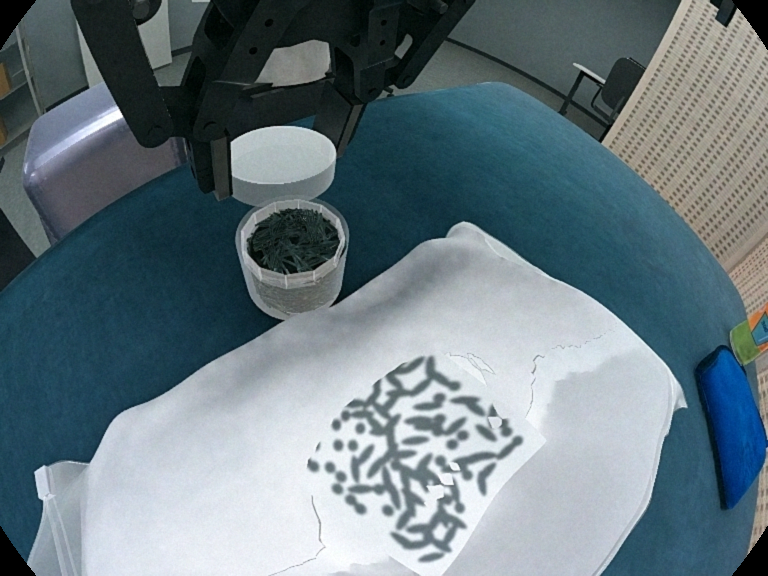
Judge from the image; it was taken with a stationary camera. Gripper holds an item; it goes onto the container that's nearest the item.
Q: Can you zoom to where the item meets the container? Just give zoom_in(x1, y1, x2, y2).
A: zoom_in(160, 140, 410, 390)
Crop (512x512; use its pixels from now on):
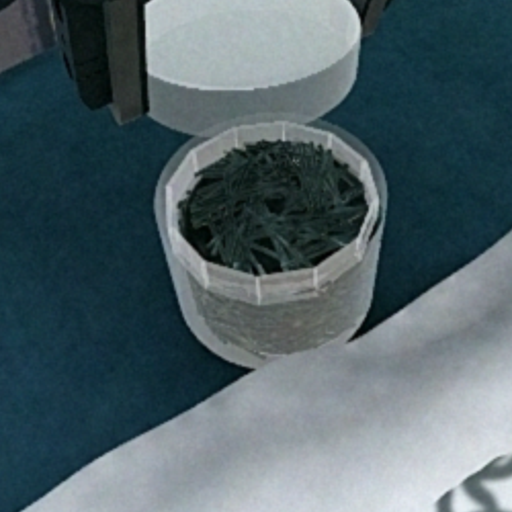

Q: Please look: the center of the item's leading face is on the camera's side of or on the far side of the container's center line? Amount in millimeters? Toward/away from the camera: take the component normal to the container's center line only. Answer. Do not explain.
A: far side, 30.2 mm

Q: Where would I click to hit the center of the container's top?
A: (270, 192)

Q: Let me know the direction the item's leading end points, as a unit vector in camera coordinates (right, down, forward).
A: [-0.19, 0.57, 0.80]

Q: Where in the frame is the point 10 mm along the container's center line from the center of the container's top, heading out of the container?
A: (269, 159)

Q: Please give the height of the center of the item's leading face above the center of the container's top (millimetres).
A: 12.8 mm

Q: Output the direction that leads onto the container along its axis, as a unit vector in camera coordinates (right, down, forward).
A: [-0.20, 0.55, 0.81]

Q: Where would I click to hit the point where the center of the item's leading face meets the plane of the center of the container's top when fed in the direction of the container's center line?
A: (245, 106)

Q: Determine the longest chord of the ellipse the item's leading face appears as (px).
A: 226 px

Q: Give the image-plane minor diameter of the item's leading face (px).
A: 127 px

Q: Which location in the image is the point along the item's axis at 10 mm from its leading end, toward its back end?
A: (242, 28)

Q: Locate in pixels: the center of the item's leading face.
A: (243, 64)

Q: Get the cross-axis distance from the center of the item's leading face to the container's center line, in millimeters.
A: 30.6 mm
